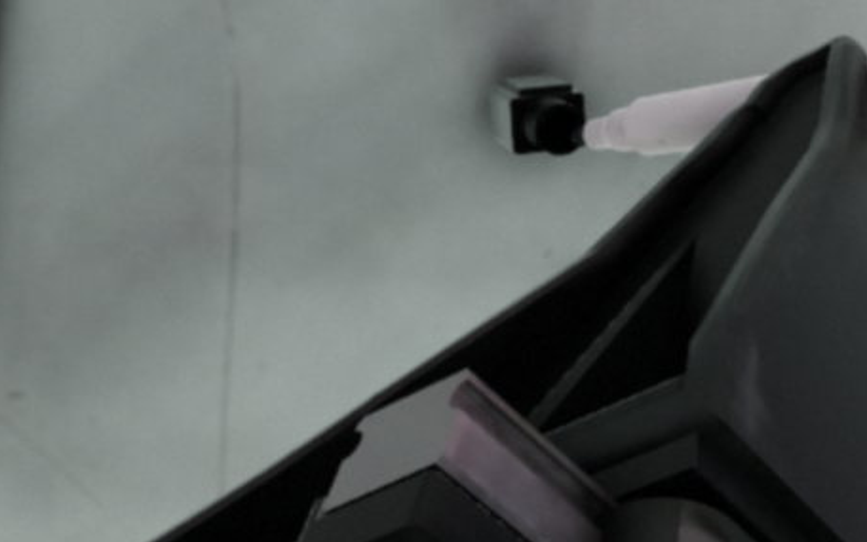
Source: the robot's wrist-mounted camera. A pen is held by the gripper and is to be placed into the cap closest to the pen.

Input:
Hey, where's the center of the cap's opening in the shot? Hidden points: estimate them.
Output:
(561, 129)
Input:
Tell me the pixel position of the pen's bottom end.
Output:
(574, 137)
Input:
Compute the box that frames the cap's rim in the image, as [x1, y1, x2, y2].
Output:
[540, 108, 581, 150]
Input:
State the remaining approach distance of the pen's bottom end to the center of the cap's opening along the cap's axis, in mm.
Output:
Hard to tell when looking along the axis: about 0 to 17 mm. A side view would settle it.
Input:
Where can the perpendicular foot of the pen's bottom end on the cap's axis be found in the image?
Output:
(574, 137)
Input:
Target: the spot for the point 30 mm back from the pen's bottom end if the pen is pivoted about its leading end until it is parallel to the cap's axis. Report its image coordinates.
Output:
(622, 163)
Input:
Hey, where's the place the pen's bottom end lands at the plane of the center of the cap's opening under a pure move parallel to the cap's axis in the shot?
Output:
(562, 130)
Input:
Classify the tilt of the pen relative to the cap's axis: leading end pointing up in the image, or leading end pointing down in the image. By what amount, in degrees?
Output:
down, 11°
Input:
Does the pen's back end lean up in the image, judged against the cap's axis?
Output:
yes
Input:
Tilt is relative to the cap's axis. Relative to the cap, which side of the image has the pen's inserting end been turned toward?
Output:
Left
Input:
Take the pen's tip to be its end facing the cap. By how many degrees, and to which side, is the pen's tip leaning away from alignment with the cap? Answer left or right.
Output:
25 degrees, left
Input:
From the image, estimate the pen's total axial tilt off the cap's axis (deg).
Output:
27°
